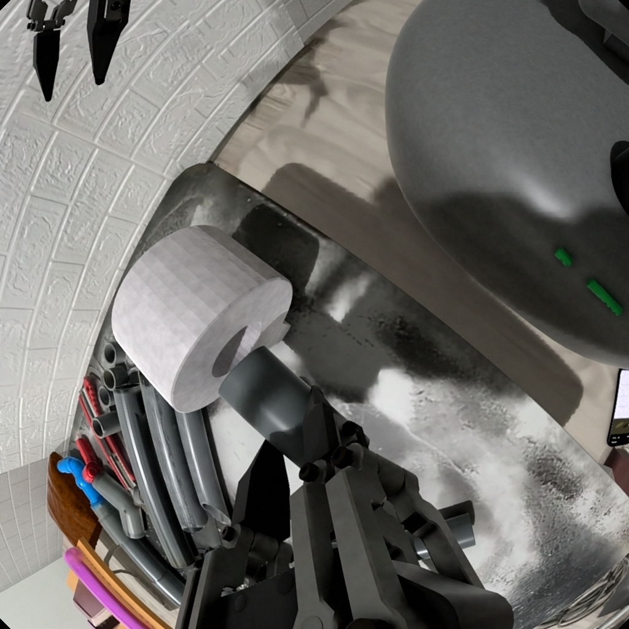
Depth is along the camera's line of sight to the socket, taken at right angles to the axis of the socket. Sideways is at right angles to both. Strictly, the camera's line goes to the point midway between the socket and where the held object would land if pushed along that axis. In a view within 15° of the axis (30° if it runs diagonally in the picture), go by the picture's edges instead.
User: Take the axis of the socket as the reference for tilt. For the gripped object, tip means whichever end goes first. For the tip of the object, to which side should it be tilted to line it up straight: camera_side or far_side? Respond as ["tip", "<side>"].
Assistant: ["tip", "far_side"]
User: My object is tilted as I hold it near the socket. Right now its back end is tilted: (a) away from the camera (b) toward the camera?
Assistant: a
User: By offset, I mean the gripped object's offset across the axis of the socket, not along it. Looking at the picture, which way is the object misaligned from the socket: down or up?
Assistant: Down
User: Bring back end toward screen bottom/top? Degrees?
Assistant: Toward screen top, 2°
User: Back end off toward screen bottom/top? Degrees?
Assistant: Toward screen bottom, 2°
